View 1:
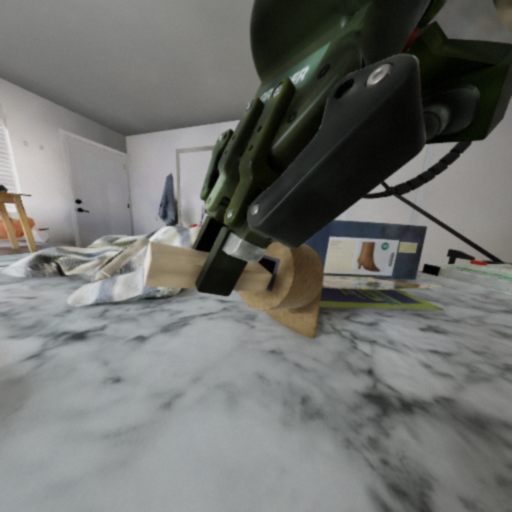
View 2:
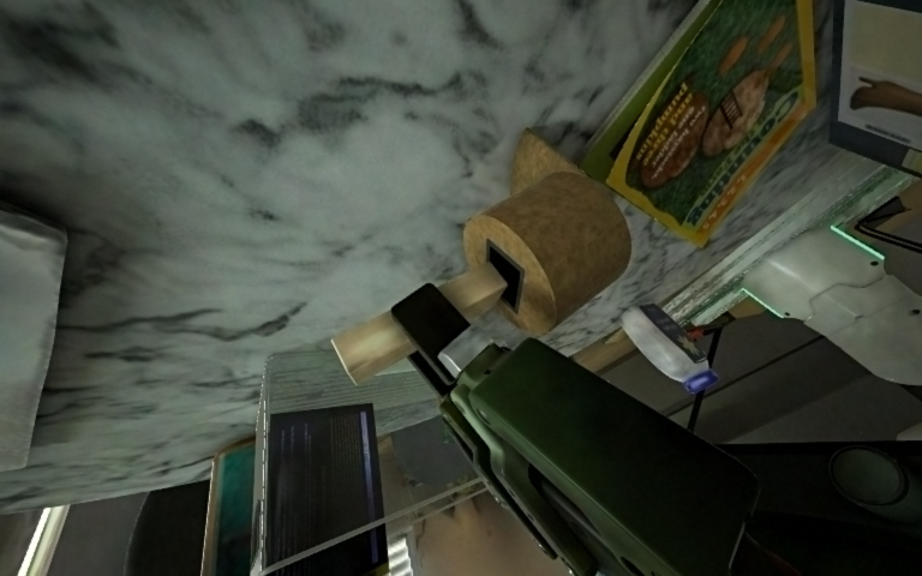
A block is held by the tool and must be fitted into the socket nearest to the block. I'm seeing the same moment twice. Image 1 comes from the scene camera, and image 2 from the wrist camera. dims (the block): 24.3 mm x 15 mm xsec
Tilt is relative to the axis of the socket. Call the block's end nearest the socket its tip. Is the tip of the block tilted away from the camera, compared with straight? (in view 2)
Yes
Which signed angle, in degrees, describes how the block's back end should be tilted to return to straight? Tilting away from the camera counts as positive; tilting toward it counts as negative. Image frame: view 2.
+6°
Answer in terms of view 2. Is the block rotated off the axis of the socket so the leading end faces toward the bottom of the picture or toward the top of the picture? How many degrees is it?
4° down
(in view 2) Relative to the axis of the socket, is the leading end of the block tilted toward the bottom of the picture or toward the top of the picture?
Down
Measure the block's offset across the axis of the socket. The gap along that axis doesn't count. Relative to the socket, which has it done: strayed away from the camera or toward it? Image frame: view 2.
away
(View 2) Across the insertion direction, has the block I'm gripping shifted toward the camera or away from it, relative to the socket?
It has shifted away from the camera.
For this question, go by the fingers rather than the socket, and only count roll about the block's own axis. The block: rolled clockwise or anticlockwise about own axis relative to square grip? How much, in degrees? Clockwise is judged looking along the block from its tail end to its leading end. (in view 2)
0°
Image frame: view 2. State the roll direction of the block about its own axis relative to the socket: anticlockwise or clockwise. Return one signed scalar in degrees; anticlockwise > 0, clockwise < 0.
-13
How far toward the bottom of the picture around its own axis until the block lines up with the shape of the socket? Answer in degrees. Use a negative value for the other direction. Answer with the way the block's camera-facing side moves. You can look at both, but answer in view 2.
-13
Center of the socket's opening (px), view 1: (259, 269)
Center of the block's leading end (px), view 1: (260, 275)
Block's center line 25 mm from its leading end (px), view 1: (233, 272)
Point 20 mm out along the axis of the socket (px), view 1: (241, 266)
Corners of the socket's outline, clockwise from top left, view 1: (251, 253), (276, 261), (269, 287), (245, 276)
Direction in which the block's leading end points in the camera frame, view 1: [0.79, 0.16, 0.59]
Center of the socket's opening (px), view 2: (502, 278)
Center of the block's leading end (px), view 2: (492, 284)
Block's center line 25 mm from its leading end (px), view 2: (451, 306)
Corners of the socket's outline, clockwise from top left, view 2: (489, 245), (520, 272), (514, 308), (489, 283)
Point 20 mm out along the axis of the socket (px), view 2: (470, 300)
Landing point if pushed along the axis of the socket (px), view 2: (497, 281)
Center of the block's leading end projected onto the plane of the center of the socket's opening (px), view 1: (263, 275)
